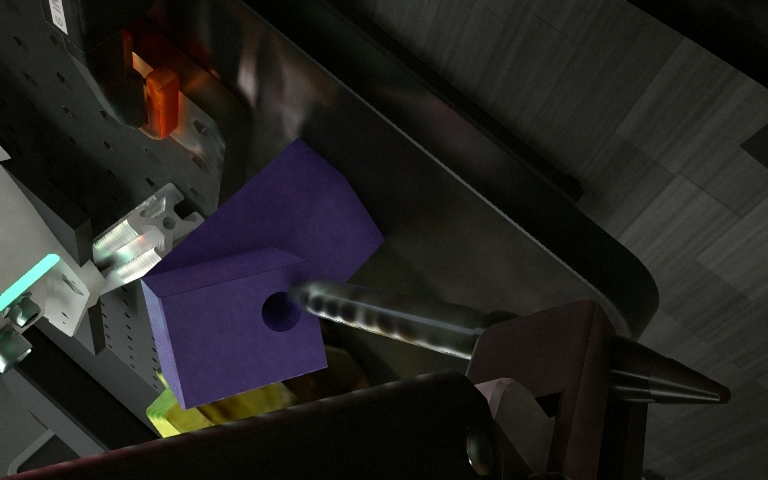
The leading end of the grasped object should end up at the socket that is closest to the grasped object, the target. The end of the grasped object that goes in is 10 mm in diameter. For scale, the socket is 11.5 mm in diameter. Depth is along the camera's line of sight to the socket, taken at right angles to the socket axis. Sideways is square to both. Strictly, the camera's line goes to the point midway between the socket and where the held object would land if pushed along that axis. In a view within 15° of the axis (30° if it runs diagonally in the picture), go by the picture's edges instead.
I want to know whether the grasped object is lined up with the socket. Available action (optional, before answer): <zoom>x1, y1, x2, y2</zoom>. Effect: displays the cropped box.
<zoom>210, 210, 370, 370</zoom>
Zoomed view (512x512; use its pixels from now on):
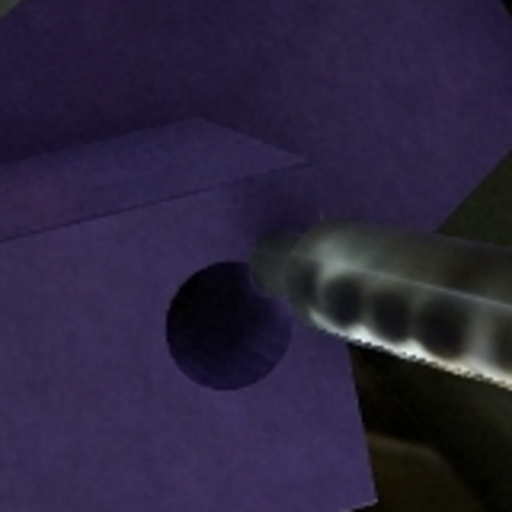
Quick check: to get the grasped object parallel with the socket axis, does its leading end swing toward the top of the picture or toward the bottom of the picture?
up
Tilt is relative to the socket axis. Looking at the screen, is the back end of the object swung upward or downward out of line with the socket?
upward
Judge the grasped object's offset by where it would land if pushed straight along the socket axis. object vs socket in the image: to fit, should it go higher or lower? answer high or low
low
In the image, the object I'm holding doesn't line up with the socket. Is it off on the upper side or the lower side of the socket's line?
upper
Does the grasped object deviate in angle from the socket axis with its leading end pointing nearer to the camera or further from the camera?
nearer
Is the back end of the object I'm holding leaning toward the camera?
No.
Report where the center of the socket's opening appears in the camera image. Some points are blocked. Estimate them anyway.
[229, 325]
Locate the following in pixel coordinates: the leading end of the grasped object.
[281, 262]
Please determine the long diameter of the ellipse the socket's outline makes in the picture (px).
133 px
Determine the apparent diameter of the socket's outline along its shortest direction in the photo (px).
124 px
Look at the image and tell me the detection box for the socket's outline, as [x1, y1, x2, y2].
[165, 260, 292, 390]
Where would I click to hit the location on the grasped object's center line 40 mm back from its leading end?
[485, 312]
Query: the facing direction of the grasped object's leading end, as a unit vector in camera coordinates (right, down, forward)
[-0.47, -0.04, 0.88]
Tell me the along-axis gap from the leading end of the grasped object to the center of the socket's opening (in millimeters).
1.6 mm
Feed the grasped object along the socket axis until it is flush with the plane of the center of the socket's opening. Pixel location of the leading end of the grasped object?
[275, 259]
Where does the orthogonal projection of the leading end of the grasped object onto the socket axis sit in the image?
[234, 329]
